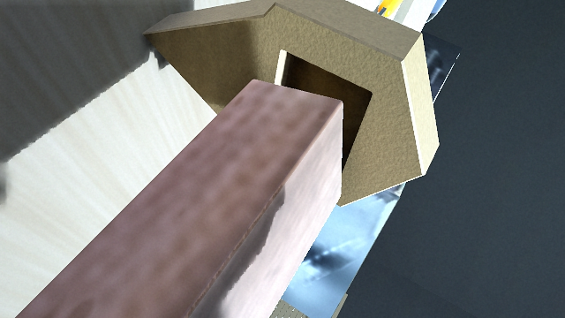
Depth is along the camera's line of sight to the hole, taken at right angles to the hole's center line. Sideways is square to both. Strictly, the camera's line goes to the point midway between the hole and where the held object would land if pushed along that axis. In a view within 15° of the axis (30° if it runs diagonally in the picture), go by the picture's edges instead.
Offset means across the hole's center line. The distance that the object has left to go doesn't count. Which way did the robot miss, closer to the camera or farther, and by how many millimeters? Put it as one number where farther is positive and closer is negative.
+5 mm

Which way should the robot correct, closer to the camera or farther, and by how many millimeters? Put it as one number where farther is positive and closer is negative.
-5 mm

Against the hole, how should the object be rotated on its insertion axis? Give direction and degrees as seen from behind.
Clockwise 14.2°
